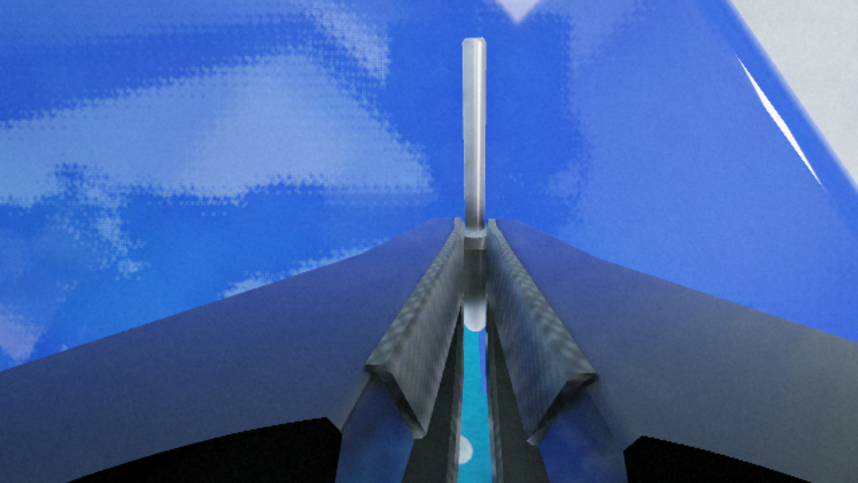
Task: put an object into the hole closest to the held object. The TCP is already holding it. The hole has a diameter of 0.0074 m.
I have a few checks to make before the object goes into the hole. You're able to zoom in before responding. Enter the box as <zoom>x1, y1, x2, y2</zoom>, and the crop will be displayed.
<zoom>230, 73, 640, 483</zoom>
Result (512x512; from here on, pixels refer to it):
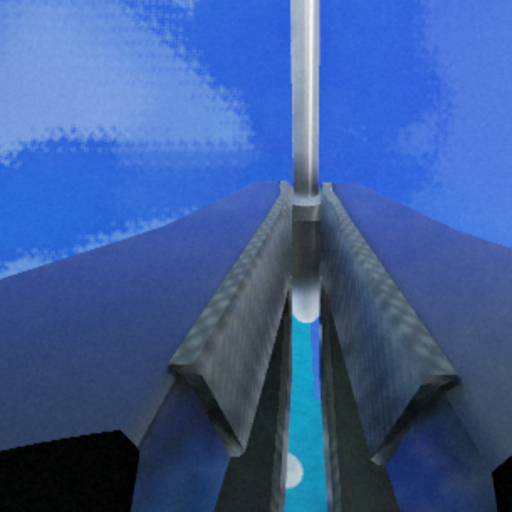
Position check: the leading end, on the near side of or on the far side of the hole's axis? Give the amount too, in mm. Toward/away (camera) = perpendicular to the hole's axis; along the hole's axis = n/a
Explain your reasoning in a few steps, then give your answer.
Leading end at [306, 318], hole at [281, 469]
Gap along the axis ≈ 36.4 mm
Pushed straight in, it lands at [275, 485]
Its miss has a component of 16.9 px to the near side
Scale that way ≈ 4.85 px/mm
Offset = 16.9 / 4.85 = 3.5 mm
Final answer: Near side, 3.5 mm
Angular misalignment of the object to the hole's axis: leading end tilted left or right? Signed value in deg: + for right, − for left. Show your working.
Leading end at [306, 318]
30 mm back along its center line: [305, 117]
If it were straight, that would be at [343, 120]
The difference has a component of 37.6 px left
At about 8.32 px/mm, that's 37.6 / 8.32 = 4.5 mm
Its tail end leans asin(4.5 / 30) = 9° that way, so its leading end points right
Final answer: 9
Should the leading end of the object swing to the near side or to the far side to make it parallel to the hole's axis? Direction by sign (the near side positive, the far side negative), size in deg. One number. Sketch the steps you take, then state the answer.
If it were straight, the object would be seen about 53° from end-on
It's seen about 53° from end-on
Its tail end leans 53 - 53 = 0°
Final answer: 0
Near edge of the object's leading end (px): [304, 327]
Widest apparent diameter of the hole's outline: 42 px
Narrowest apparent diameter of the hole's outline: 34 px
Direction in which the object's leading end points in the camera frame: [0.05, 0.90, 0.44]
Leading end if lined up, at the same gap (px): [312, 304]
